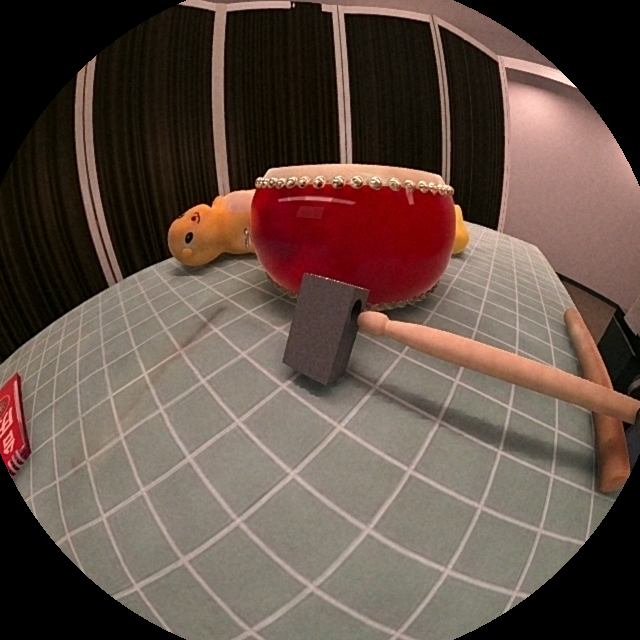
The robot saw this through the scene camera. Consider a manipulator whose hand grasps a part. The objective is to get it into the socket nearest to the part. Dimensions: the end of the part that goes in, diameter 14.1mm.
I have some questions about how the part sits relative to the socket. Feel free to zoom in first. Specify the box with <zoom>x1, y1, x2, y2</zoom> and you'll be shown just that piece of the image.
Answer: <zoom>310, 270, 420, 380</zoom>
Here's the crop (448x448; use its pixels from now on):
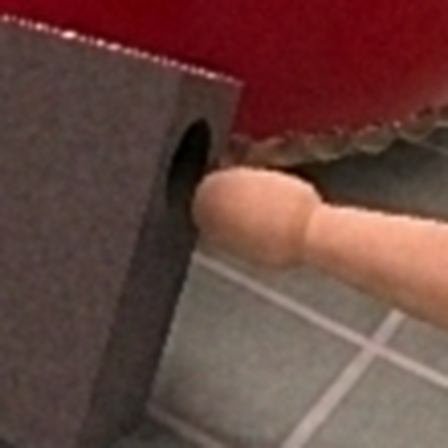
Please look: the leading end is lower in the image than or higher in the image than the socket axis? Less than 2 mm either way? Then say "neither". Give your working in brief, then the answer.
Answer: Leading end at x=198, y=198, socket at x=188, y=165
Gap along the axis ≈ 2.2 mm
Pushed straight in, it lands at x=185, y=193
Its miss has a component of 27.3 px toward the bottom of the picture
Scale that way ≈ 6.64 px/mm
Offset = 27.3 / 6.64 = 4.1 mm
So: Lower
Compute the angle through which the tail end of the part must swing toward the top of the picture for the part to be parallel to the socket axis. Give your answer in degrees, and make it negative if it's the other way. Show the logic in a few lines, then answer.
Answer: Leading end at x=198, y=198
30 mm back along its center line: x=387, y=257
If it were straight, that would be at x=385, y=264
The difference has a component of 6.6 px toward the top of the picture
At about 7.09 px/mm, that's 6.6 / 7.09 = 0.9 mm
Its tail end leans asin(0.9 / 30) = 2° that way, so its leading end points toward the bottom of the picture
So: -2
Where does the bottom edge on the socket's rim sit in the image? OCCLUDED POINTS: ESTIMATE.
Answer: x=172, y=212
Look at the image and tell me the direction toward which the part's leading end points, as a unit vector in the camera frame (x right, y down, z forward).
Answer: [-0.83, -0.28, 0.48]
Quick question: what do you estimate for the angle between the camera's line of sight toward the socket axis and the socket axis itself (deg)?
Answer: 69
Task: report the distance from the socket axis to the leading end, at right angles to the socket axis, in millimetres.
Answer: 4.9
